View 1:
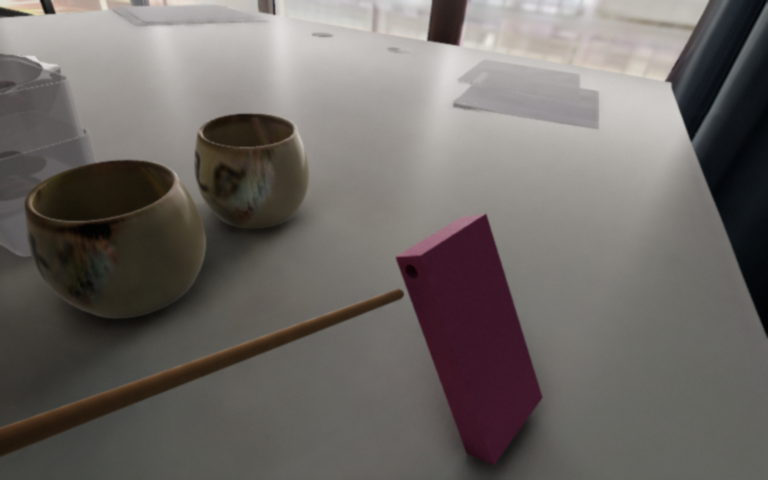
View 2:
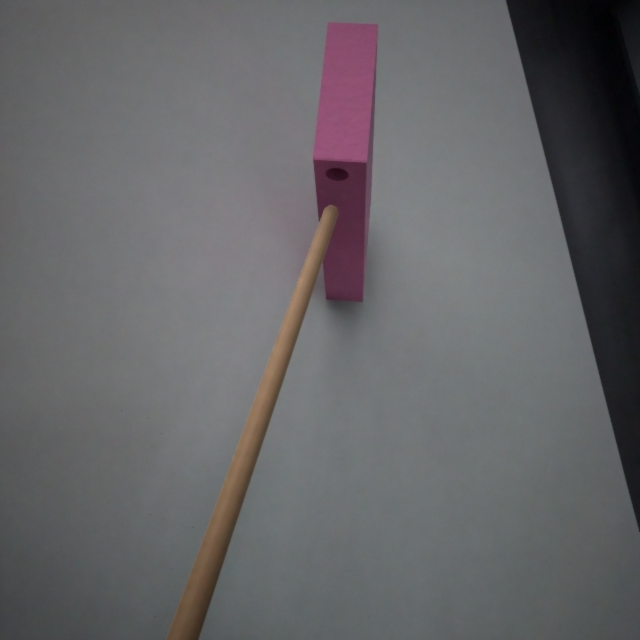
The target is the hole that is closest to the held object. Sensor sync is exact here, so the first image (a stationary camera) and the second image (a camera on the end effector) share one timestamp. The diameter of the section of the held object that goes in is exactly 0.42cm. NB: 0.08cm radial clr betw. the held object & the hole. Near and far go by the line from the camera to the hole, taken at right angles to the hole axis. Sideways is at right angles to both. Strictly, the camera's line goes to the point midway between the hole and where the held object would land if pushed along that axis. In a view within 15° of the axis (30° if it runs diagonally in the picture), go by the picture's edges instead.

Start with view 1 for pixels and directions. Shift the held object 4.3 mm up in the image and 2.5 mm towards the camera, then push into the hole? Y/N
No. Tilt the held object's rear end 12° down in the image and 6° towards the camera, pivoting on its leading end. Then make that move, and slide it straight in.
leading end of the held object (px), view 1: (402, 292)
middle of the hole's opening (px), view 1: (411, 271)
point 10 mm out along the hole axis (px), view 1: (392, 284)
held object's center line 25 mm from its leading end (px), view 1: (340, 315)
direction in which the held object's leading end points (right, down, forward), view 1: [0.84, -0.24, 0.49]
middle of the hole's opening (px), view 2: (337, 174)
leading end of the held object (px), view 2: (332, 207)
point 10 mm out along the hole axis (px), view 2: (333, 209)
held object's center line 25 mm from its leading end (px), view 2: (305, 286)
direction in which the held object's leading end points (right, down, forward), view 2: [0.27, -0.84, 0.48]
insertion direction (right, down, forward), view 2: [0.09, -0.93, 0.35]
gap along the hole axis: 6.7 mm
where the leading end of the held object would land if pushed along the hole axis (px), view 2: (335, 184)
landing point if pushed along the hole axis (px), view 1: (414, 284)

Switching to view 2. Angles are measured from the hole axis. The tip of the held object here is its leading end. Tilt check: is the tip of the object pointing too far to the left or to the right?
right

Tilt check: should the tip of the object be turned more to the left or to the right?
left
